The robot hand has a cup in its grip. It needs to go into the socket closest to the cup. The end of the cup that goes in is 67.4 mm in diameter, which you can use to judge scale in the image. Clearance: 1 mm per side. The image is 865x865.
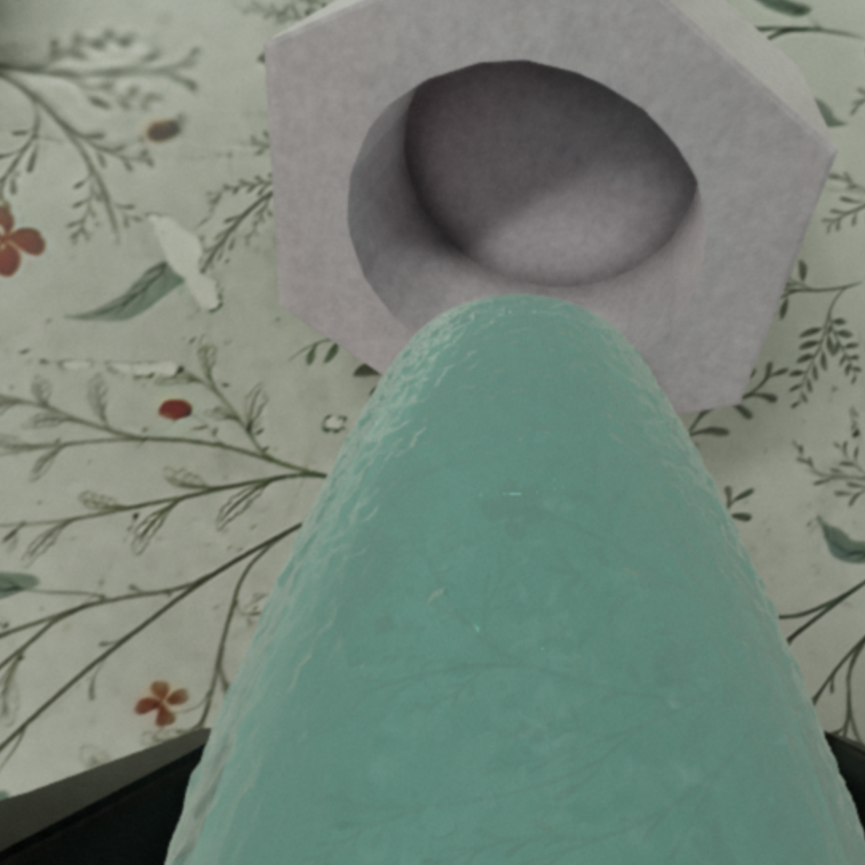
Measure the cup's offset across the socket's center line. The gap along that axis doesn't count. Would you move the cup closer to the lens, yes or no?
Yes

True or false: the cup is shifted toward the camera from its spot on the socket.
False

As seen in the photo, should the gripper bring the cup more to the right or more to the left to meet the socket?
It should bring it more to the left.

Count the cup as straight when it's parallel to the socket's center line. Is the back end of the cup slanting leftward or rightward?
It slants rightward.

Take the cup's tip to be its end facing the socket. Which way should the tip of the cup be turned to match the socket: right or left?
Right

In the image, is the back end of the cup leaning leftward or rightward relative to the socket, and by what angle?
Rightward, 10°
